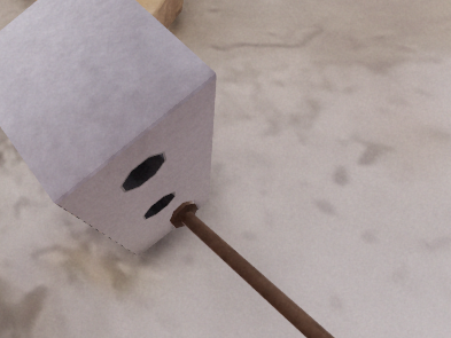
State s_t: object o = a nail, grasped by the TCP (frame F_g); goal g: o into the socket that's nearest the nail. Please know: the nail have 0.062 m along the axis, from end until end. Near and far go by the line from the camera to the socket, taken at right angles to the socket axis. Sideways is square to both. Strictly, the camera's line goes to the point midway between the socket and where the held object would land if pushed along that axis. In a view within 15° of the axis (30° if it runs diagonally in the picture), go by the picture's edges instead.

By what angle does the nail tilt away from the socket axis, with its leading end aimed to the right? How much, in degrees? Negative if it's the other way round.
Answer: -6
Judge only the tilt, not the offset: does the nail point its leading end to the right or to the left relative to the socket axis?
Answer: left
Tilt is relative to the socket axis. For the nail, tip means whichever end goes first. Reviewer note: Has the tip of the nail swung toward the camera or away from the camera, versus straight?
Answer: The tip has swung 17° away from the camera.
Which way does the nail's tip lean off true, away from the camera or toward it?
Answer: Away
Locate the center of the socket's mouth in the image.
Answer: [143, 172]
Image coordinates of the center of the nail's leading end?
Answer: [182, 213]
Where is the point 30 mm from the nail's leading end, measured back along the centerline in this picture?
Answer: [312, 330]
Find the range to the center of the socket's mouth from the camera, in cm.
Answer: 8.2 cm
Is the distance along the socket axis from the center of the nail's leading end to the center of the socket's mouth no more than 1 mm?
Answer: no
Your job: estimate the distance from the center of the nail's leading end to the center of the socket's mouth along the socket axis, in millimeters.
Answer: 12 mm
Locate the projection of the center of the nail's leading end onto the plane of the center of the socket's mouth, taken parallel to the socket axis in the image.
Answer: [146, 171]
